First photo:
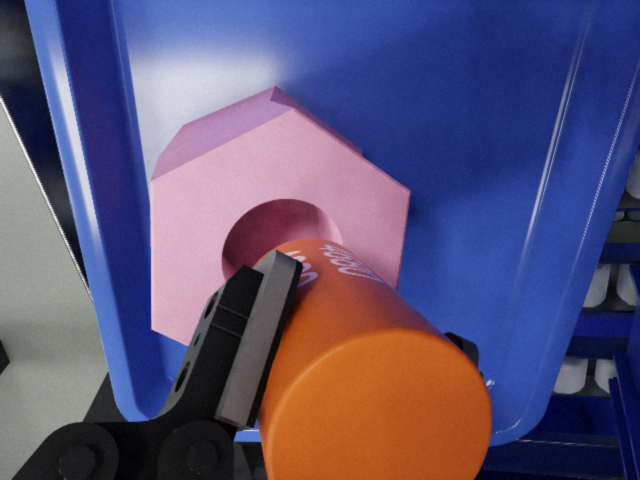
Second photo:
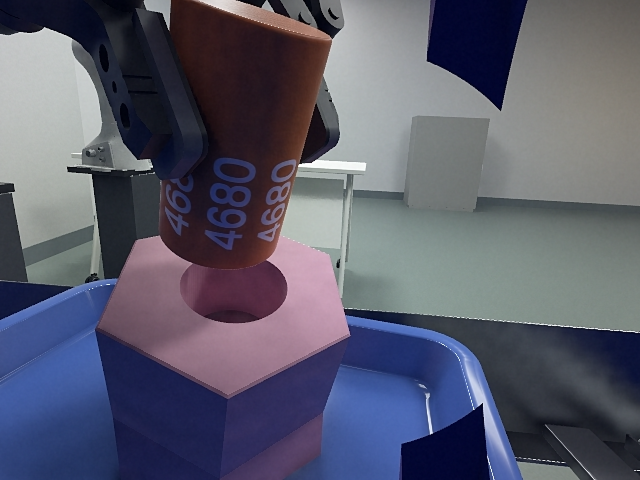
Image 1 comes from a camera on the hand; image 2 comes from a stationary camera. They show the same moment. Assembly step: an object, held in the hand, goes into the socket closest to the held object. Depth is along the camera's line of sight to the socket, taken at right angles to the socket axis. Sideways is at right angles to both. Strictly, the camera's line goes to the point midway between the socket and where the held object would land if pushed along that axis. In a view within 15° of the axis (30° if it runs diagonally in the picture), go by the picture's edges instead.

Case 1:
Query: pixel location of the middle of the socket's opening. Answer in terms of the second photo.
[235, 283]
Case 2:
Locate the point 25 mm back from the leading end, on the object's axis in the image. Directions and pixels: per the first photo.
[324, 335]
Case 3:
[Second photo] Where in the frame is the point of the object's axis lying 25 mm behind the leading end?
[230, 175]
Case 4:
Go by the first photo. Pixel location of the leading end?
[307, 304]
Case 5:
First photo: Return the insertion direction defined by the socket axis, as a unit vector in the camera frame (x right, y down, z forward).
[-0.24, -0.30, 0.92]
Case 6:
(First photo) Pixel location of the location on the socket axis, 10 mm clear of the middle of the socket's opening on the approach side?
[289, 268]
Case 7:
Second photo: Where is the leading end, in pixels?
[220, 233]
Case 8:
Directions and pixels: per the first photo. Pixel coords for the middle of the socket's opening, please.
[284, 259]
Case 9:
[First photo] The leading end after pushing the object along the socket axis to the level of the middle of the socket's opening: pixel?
[292, 275]
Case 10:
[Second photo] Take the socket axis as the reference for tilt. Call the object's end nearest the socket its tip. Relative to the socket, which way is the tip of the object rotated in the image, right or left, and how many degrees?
Left, 5 degrees
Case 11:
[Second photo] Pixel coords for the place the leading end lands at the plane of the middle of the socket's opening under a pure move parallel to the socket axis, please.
[217, 282]
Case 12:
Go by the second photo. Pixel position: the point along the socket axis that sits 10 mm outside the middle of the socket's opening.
[237, 265]
